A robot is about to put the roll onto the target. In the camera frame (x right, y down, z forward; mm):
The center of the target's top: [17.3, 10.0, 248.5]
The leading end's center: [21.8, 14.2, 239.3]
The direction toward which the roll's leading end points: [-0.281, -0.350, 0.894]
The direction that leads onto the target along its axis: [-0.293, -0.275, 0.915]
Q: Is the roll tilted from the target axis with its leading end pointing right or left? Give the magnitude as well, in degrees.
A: Right, 1 degree
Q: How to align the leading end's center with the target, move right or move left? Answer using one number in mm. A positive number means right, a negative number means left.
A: -1
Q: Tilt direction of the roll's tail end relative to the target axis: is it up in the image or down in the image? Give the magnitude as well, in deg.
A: Down, 4 degrees
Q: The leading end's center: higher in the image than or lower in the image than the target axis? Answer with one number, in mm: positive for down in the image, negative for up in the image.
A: +1
